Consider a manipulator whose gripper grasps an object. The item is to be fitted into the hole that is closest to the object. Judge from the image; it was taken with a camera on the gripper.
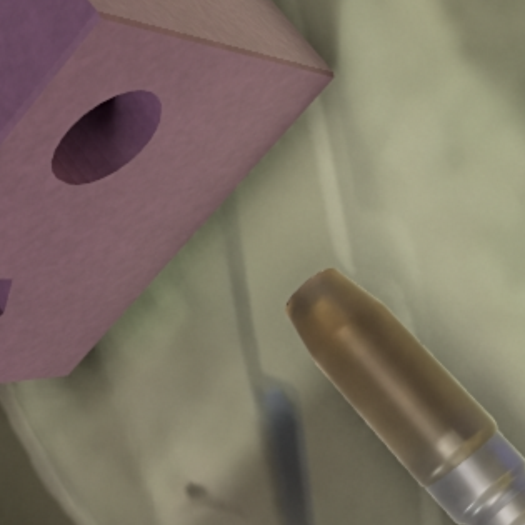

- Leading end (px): (308, 288)
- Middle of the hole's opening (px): (108, 138)
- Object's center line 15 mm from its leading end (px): (422, 414)
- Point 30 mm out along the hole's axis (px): (303, 392)
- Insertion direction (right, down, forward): [-0.60, -0.74, 0.30]
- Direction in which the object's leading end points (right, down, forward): [-0.65, -0.71, 0.27]
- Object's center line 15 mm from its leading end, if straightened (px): (413, 420)

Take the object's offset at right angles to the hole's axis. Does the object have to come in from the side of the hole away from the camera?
Yes

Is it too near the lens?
No

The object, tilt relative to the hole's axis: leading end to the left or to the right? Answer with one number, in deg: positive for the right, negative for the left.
-4

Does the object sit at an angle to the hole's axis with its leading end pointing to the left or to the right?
Left

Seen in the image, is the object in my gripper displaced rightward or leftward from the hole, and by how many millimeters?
Rightward, 6 mm

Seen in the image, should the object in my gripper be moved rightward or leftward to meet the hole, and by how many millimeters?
Leftward, 6 mm
